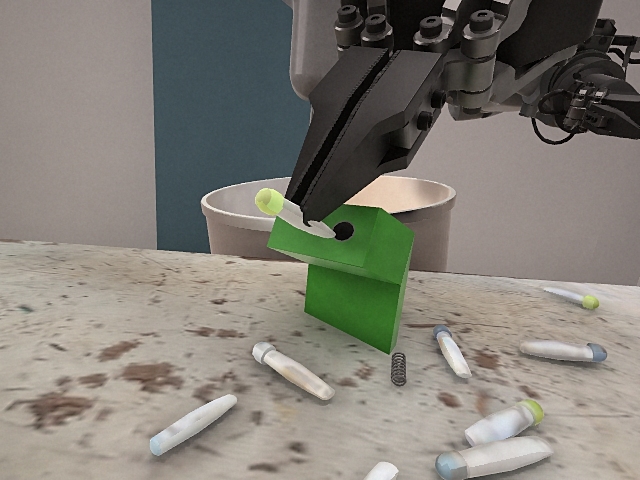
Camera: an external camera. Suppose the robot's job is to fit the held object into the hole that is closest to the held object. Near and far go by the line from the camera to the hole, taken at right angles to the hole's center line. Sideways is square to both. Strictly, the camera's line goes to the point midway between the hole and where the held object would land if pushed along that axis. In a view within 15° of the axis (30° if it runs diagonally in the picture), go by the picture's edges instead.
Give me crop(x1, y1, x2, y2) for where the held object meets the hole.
crop(240, 150, 380, 290)
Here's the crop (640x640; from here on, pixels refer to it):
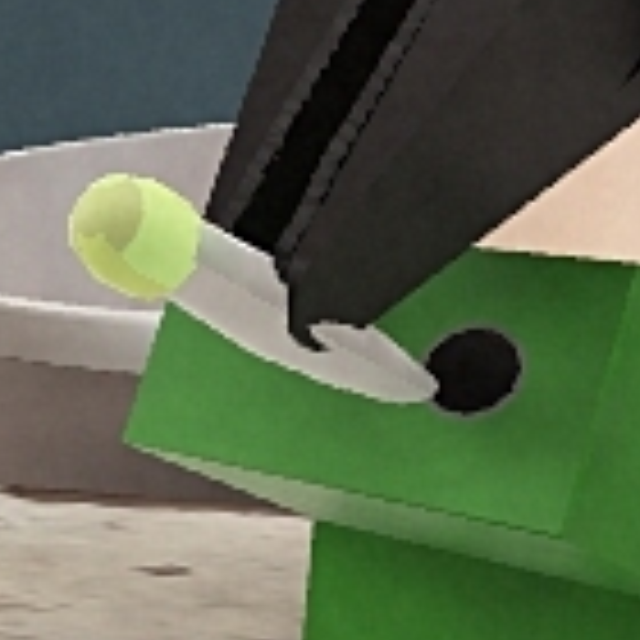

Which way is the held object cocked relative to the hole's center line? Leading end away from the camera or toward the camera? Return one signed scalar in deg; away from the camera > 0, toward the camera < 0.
5

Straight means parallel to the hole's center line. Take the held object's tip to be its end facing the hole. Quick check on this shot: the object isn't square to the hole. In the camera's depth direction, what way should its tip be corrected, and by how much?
Toward the camera, 5°

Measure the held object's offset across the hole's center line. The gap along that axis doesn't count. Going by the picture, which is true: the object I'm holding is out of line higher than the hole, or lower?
lower
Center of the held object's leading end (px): [406, 388]
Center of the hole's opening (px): [470, 371]
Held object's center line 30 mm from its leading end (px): [95, 207]
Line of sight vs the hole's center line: 39 deg
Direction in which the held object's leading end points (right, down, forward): [0.52, 0.28, 0.80]
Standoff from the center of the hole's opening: 3.7 mm
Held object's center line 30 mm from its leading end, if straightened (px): [59, 206]
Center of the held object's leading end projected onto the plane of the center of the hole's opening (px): [439, 405]
